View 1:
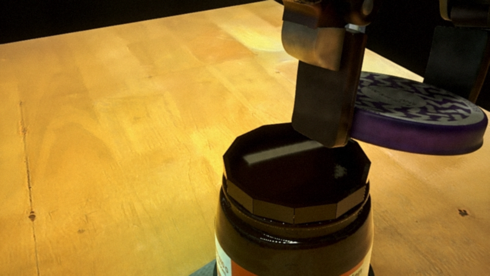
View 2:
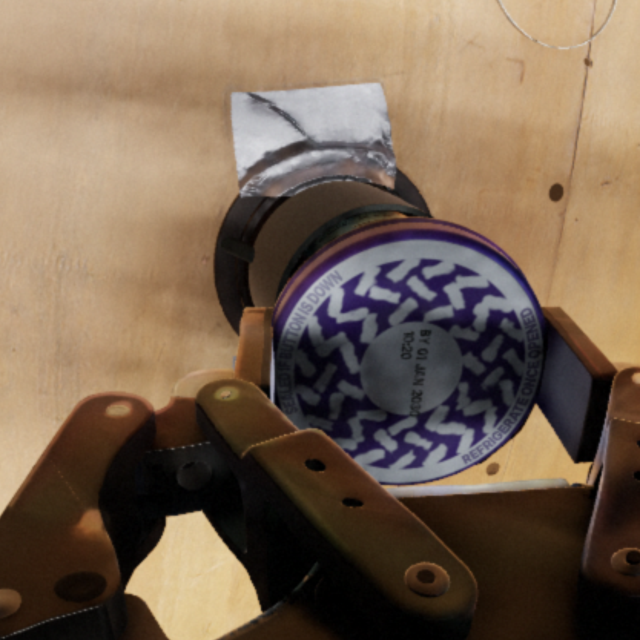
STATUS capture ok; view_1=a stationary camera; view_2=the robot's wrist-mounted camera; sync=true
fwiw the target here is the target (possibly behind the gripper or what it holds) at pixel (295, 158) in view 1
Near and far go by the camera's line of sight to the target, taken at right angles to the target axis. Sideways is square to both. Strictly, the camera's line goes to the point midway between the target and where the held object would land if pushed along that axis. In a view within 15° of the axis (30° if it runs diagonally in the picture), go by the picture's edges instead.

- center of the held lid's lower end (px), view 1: (387, 118)
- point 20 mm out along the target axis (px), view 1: (297, 116)
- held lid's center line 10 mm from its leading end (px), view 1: (394, 92)
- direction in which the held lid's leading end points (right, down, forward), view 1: [-0.14, 0.92, 0.38]
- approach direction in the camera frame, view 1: [0.03, 0.84, 0.54]
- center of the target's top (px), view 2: (459, 385)
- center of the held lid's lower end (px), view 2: (406, 353)
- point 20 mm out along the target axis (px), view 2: (492, 415)
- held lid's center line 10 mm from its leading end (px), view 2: (412, 372)
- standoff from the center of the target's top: 20.5 mm
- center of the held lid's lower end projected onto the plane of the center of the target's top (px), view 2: (377, 324)
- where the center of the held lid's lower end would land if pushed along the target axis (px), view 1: (379, 162)
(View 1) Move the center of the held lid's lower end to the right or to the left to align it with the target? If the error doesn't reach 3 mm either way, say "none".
left
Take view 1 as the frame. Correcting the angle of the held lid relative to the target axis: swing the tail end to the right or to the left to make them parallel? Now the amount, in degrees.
left, 7°
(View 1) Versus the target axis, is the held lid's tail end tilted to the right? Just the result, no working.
yes
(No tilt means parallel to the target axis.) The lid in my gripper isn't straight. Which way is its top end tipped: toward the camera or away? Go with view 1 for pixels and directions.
Away from the camera.
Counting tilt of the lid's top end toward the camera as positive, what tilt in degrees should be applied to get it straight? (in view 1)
12°
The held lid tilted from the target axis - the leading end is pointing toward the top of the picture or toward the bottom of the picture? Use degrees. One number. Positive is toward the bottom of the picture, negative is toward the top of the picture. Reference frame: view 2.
-12
